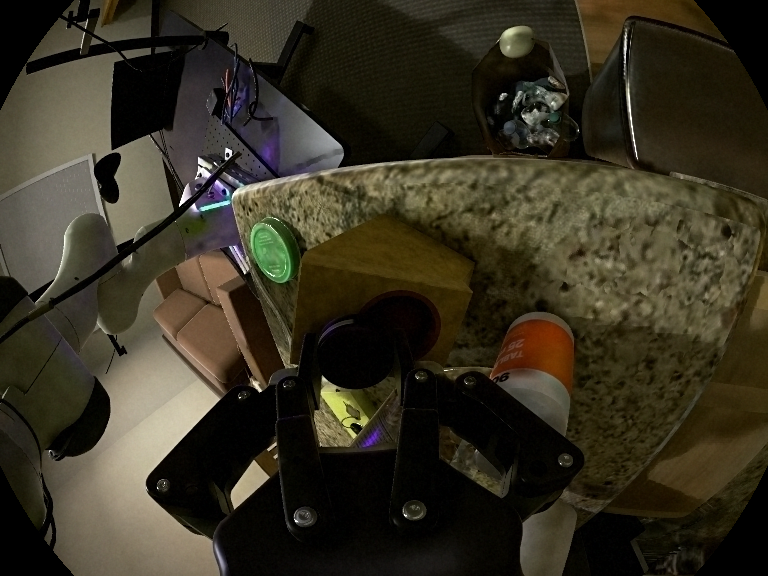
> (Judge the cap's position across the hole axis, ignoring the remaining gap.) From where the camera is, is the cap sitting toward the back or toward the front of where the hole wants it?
back

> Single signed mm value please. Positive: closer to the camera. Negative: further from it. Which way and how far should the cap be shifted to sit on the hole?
4.5

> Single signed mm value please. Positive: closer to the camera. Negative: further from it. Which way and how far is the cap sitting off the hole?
-4.5

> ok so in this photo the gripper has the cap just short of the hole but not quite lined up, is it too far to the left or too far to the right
too far to the left
